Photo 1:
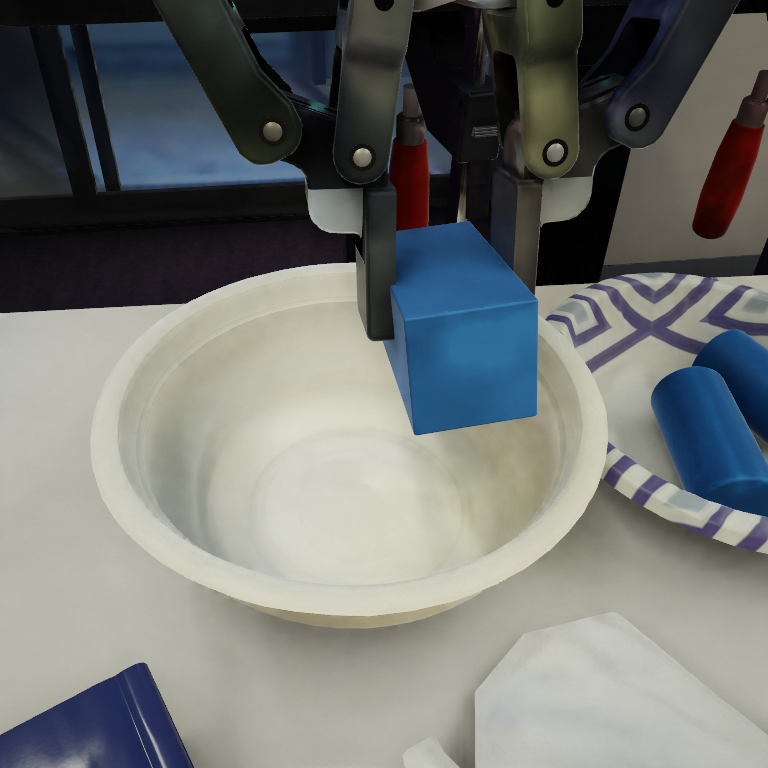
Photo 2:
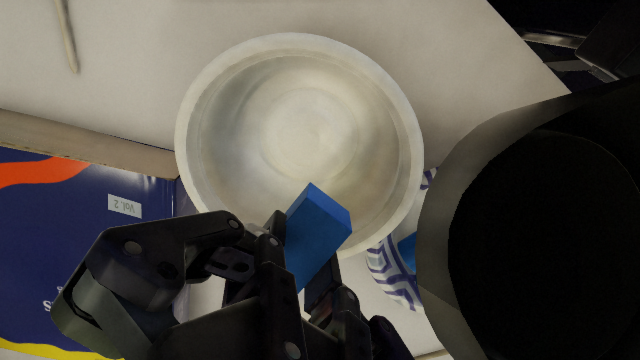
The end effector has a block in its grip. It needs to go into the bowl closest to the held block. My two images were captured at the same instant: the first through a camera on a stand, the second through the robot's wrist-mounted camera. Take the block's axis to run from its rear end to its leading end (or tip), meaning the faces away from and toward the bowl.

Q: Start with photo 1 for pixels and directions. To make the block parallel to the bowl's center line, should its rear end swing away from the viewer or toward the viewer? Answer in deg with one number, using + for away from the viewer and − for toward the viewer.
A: -10
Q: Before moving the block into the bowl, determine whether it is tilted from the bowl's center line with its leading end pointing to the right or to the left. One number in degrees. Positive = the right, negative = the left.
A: +7
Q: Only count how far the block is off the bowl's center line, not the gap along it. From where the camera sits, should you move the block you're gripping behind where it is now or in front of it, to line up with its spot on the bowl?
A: Behind
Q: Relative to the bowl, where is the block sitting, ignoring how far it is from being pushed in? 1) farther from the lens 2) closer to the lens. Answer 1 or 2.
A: 2
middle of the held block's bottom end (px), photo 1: (447, 367)
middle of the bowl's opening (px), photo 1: (352, 392)
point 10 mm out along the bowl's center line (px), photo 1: (352, 367)
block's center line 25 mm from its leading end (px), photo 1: (442, 280)
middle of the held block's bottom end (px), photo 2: (299, 234)
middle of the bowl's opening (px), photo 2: (295, 167)
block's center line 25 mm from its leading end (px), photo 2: (294, 253)
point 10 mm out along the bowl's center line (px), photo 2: (293, 174)
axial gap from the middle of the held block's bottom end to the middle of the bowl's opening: 25.5 mm
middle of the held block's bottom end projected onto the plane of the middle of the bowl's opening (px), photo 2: (304, 211)
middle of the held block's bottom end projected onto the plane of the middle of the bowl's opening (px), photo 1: (441, 436)
